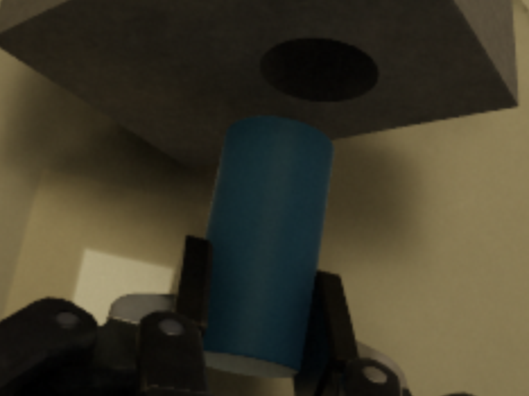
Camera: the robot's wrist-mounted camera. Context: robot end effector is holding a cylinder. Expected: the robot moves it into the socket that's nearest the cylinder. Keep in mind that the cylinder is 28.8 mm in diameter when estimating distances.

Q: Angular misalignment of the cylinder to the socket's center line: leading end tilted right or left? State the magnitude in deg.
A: 3 degrees right
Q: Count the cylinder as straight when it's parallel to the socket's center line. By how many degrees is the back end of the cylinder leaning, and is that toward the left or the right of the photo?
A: 3°, toward the left.
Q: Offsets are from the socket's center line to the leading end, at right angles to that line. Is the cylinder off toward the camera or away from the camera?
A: away from the camera
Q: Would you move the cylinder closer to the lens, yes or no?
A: Yes
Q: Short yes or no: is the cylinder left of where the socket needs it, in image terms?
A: Yes
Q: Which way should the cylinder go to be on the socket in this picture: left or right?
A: right
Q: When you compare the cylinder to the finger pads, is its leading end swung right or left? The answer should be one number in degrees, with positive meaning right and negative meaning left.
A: -2
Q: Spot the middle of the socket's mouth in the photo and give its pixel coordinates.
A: (319,72)
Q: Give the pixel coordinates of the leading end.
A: (280,142)
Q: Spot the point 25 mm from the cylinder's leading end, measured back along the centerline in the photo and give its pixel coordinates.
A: (264,231)
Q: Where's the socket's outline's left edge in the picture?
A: (259,66)
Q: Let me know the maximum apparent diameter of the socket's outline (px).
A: 119
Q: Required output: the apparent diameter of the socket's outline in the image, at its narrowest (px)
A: 63
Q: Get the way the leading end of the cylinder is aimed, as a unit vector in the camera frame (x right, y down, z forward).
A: [0.16, -0.93, 0.32]
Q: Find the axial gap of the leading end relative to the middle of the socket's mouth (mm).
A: 14
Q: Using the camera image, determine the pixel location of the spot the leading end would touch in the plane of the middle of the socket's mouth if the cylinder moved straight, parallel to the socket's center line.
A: (285,97)
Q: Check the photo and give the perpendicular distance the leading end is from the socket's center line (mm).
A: 17
